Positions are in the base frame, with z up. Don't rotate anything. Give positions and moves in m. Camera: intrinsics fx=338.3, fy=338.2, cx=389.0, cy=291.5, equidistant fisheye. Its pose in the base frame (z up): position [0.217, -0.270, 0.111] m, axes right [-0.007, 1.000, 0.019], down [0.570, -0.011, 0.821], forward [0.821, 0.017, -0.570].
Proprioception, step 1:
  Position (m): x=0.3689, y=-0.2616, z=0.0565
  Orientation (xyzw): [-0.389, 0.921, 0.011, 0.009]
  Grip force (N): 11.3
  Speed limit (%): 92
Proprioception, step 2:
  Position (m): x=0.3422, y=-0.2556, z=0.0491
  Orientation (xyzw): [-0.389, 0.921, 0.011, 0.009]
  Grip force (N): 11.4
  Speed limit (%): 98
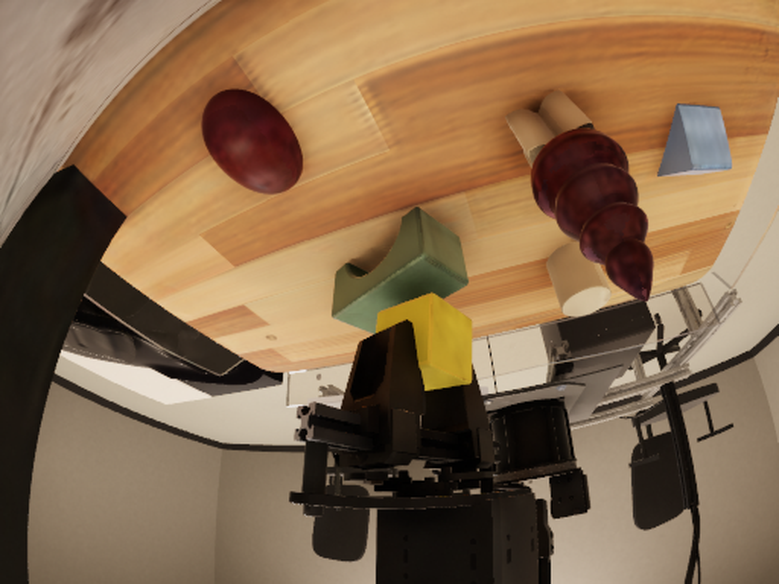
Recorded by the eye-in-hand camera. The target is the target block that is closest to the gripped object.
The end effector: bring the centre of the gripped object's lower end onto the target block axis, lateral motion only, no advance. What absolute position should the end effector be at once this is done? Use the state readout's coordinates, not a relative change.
x=0.3461, y=-0.2679, z=0.0491

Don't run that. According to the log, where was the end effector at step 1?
x=0.3689, y=-0.2616, z=0.0565

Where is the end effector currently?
x=0.3422, y=-0.2556, z=0.0491
